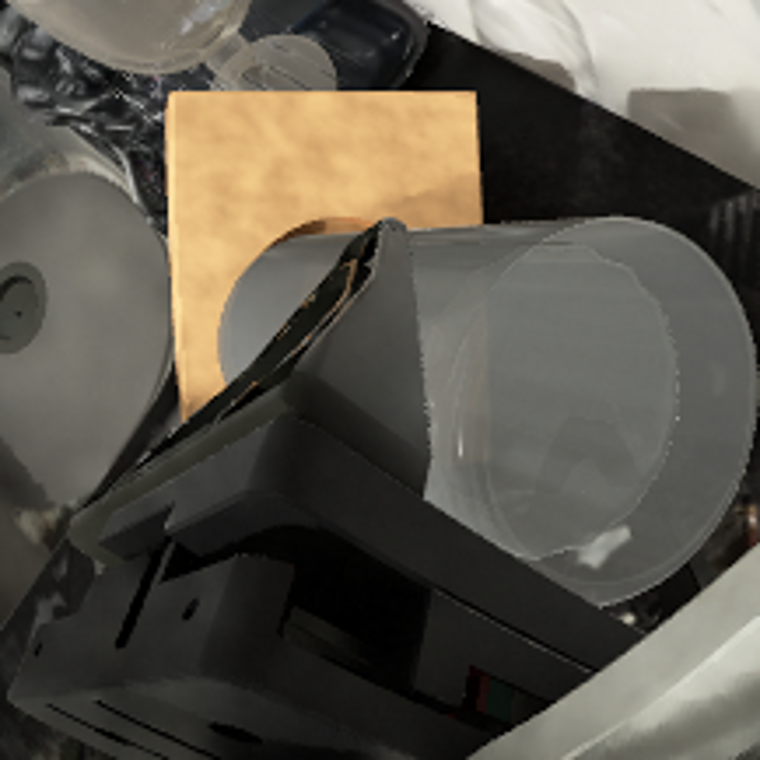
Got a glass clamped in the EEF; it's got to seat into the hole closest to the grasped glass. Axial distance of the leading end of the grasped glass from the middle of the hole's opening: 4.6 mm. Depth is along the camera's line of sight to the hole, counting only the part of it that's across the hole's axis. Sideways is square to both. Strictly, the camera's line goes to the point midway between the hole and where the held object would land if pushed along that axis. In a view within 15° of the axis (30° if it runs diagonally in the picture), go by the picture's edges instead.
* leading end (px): (322, 341)
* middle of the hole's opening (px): (343, 330)
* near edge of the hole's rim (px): (242, 279)
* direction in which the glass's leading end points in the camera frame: [-0.43, 0.08, 0.90]
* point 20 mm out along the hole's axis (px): (361, 338)
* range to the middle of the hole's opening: 25.4 cm
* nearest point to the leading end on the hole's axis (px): (347, 332)
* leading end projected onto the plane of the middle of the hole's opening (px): (319, 339)
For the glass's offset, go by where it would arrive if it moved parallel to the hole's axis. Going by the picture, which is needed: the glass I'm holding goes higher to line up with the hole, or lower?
higher
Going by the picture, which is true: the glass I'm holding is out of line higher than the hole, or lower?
lower
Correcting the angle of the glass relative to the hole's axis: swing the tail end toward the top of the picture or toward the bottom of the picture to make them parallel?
down
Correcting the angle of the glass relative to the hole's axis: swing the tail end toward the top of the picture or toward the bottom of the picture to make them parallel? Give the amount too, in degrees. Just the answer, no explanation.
4.1° down
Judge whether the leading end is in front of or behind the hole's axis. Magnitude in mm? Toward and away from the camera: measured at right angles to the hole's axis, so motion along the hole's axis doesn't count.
5.9 mm in front
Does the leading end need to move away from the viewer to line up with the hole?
yes
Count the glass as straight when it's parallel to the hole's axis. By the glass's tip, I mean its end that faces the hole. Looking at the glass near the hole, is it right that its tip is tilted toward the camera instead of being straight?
Yes
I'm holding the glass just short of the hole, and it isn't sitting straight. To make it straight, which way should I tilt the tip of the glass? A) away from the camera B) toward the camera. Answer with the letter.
A
